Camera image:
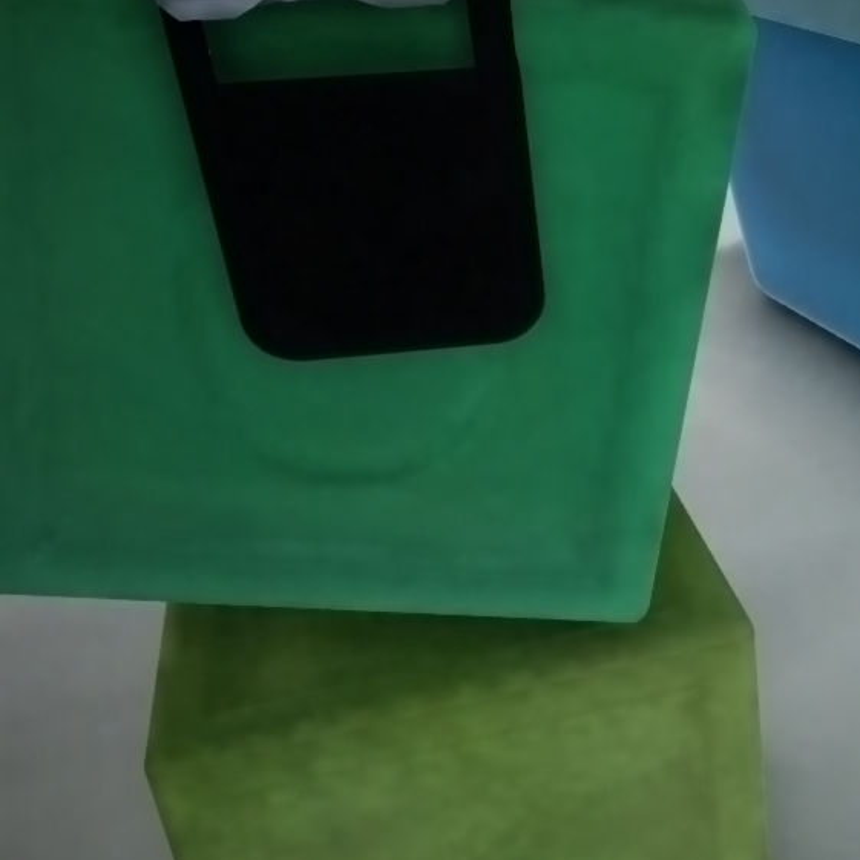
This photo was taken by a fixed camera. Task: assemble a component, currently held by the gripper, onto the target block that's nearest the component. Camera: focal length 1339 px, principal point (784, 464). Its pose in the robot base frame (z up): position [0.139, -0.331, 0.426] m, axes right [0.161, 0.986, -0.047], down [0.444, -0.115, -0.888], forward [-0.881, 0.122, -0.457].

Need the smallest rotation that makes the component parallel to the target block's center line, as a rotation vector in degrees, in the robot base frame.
[13, -6, 0]
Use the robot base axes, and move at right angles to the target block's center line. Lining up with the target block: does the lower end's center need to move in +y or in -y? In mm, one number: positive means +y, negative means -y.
5
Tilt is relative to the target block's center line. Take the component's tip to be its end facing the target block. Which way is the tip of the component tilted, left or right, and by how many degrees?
Left, 12 degrees
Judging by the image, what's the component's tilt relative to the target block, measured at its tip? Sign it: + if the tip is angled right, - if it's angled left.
-12°
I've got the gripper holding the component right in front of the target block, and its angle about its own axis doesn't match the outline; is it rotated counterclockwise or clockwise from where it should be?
It's rotated 10° clockwise from where it should be.
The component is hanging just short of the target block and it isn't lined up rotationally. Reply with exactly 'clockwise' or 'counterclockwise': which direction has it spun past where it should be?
clockwise
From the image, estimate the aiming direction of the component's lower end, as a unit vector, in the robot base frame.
[-0.10, -0.22, -0.97]
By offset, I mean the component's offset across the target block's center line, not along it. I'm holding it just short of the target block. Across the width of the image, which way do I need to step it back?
To the right.
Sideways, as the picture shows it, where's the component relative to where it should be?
Too far left
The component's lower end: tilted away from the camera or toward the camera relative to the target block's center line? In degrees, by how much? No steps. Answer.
Away, 8°
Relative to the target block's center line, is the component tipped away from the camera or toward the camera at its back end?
Toward
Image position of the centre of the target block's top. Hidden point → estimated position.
(435, 545)
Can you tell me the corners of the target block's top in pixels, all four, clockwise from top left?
(177, 483), (628, 402), (758, 622), (136, 766)
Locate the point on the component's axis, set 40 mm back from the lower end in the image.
(377, 54)
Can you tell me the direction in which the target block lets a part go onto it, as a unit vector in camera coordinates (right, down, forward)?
[0.05, 0.89, 0.46]
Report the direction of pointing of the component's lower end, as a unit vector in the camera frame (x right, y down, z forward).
[-0.19, 0.84, 0.51]
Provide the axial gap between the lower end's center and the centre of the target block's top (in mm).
12 mm
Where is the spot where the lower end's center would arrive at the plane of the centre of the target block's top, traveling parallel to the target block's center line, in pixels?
(385, 552)
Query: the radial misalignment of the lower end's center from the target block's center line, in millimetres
5 mm
